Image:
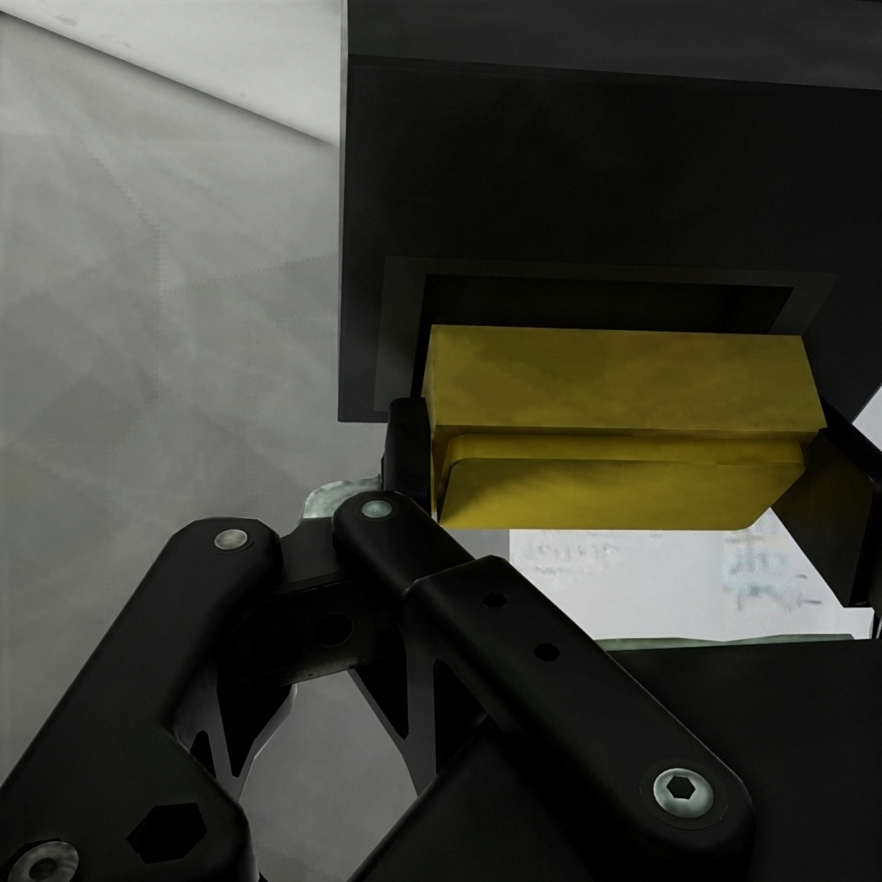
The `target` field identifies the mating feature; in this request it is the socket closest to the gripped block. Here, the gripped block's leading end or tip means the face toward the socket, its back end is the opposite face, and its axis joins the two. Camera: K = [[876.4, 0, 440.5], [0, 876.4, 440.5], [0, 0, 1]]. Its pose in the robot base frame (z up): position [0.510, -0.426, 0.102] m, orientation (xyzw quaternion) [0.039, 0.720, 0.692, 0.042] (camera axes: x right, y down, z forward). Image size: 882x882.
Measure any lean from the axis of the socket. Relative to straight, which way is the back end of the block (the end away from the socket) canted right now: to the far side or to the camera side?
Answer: Far side

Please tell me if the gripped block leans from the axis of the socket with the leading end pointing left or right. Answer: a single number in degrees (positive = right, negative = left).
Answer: +4

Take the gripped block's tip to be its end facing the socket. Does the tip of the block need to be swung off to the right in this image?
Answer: No.

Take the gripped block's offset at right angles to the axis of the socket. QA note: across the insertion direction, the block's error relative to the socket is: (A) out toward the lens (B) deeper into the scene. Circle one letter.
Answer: B

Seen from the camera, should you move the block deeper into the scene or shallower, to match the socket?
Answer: Shallower

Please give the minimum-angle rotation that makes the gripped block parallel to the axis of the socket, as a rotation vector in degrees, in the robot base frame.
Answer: [7, -3, -1]
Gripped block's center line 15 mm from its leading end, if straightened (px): (611, 447)

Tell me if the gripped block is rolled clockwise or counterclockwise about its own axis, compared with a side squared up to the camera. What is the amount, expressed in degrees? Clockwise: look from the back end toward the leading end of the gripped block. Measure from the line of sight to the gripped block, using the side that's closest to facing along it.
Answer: 19° clockwise
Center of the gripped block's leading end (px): (596, 382)

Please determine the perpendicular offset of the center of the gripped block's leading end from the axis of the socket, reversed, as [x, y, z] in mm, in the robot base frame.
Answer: [-0.1, -2.0, -1.3]
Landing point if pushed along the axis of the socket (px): (590, 355)
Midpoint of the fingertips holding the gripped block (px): (593, 426)
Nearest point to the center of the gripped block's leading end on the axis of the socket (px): (597, 373)
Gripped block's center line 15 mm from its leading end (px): (607, 453)
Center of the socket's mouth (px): (591, 346)

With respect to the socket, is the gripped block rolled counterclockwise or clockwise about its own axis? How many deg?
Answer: 1° counterclockwise
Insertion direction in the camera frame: [-0.07, -0.80, 0.59]
